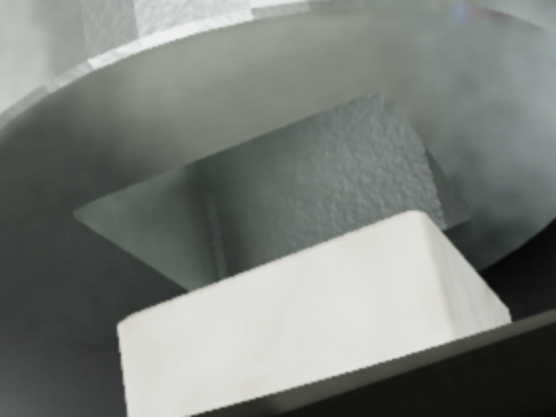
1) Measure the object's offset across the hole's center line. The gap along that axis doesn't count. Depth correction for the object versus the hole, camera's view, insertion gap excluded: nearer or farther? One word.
farther
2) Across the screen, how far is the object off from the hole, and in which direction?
2 mm to the right
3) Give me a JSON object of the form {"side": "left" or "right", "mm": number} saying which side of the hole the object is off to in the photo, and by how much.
{"side": "right", "mm": 2}
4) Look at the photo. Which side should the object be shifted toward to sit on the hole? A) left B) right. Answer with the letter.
A
